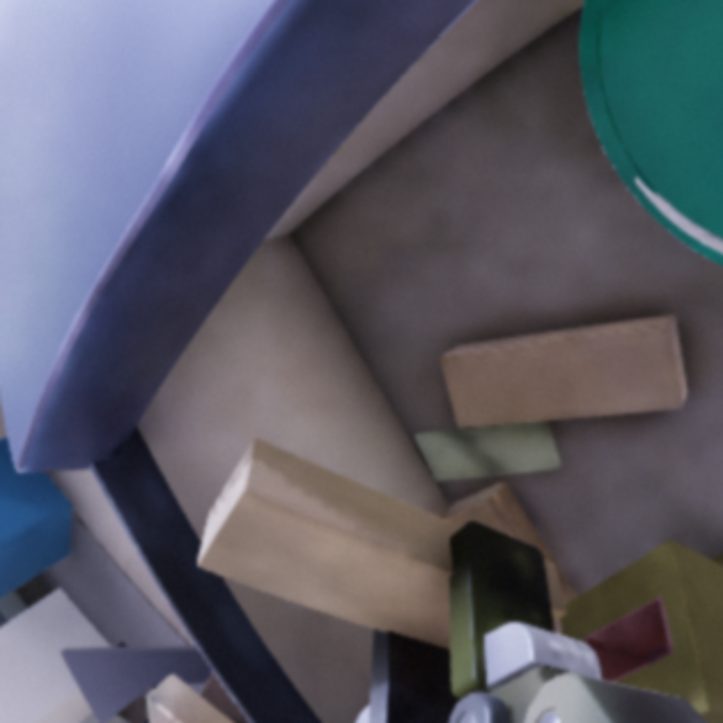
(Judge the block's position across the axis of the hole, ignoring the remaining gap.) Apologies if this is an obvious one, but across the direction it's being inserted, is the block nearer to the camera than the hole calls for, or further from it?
further

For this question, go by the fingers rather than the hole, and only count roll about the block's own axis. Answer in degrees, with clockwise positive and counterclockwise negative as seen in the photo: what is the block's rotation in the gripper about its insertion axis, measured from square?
-5.6°

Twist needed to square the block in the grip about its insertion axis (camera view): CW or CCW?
CW

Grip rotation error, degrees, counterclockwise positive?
+5.6°

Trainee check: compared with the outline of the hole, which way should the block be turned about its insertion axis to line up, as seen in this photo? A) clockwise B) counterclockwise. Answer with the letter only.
A
